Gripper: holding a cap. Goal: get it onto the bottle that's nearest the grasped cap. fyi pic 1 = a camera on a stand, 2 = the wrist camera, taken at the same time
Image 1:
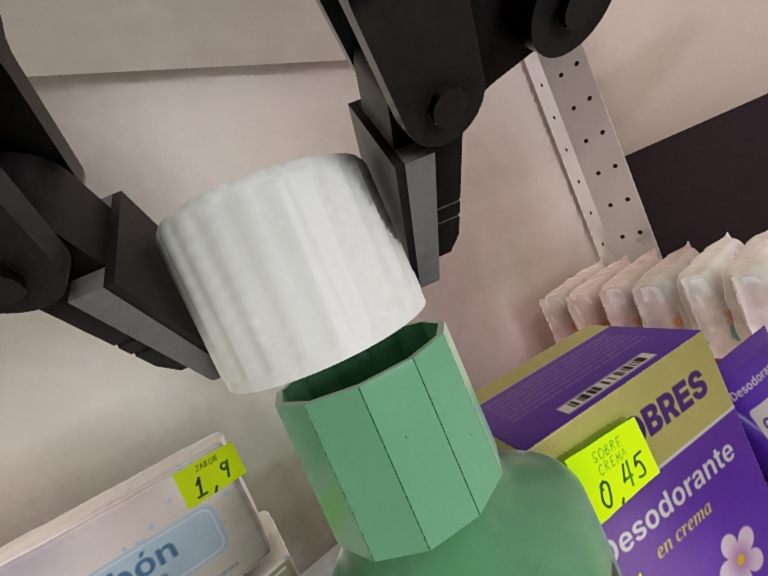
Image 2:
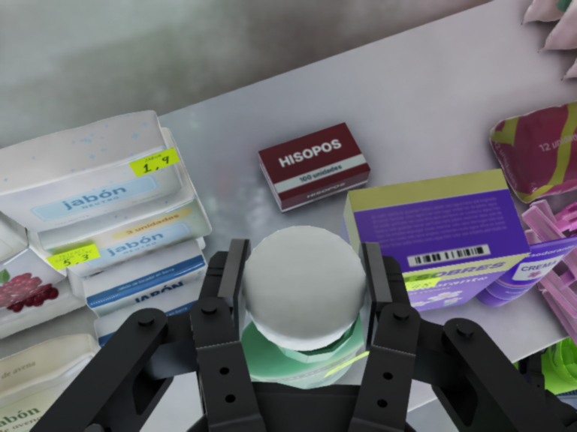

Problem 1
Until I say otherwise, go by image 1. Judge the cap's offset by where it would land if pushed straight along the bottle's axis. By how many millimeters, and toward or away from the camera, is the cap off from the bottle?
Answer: 4 mm away from the camera.
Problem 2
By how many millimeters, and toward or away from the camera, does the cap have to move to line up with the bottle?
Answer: 4 mm toward the camera.
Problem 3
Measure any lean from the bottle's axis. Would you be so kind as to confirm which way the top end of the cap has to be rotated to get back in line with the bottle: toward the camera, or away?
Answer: Away
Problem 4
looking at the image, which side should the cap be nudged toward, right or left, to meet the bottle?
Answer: right
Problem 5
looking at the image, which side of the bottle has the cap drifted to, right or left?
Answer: left
